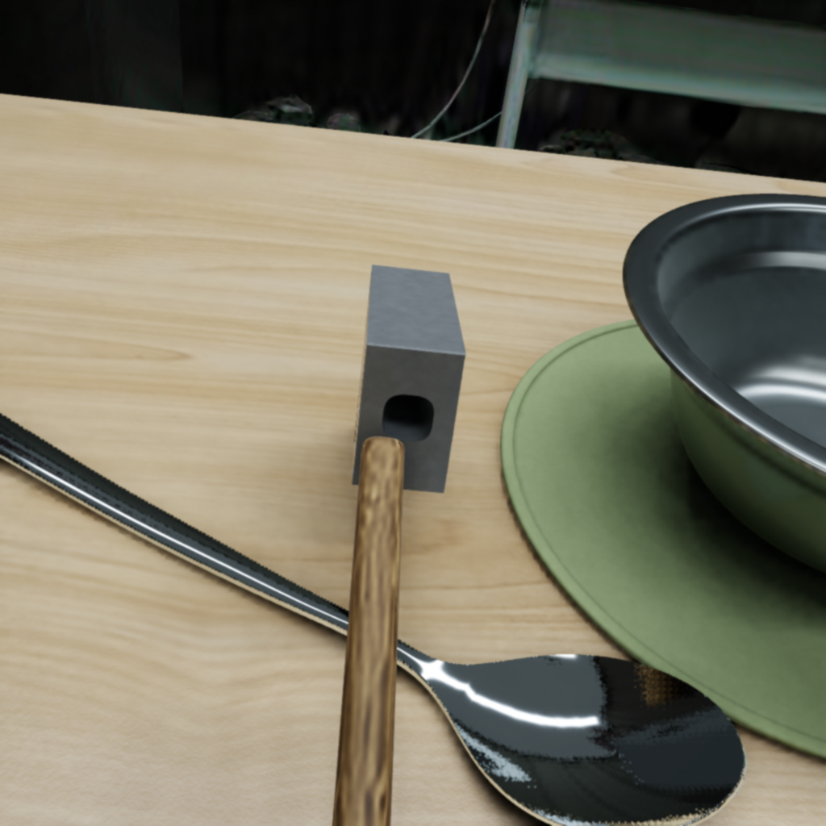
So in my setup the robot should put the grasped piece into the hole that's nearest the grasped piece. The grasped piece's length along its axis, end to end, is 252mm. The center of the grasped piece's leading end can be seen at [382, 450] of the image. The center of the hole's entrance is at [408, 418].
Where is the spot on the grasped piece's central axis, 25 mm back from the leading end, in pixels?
[376, 564]
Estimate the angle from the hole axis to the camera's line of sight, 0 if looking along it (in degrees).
25
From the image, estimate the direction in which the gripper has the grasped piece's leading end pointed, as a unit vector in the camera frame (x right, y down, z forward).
[0.01, -0.65, 0.76]
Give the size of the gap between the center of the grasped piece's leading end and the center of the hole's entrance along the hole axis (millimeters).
14.4
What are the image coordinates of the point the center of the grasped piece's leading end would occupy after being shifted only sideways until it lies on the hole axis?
[409, 454]
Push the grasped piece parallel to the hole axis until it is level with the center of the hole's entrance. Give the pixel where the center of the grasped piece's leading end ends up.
[383, 415]
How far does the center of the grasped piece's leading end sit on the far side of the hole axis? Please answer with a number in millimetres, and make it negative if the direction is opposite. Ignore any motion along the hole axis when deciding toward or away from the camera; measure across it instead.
-0.8
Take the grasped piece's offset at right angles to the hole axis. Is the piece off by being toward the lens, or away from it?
Toward the lens, 0.8 mm.
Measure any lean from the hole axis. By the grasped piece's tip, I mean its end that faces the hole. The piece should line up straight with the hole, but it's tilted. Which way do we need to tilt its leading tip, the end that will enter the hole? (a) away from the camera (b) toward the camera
a
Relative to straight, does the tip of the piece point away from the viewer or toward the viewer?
toward
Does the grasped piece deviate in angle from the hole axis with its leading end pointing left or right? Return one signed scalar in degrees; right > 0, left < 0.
2
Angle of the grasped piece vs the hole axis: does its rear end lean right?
no
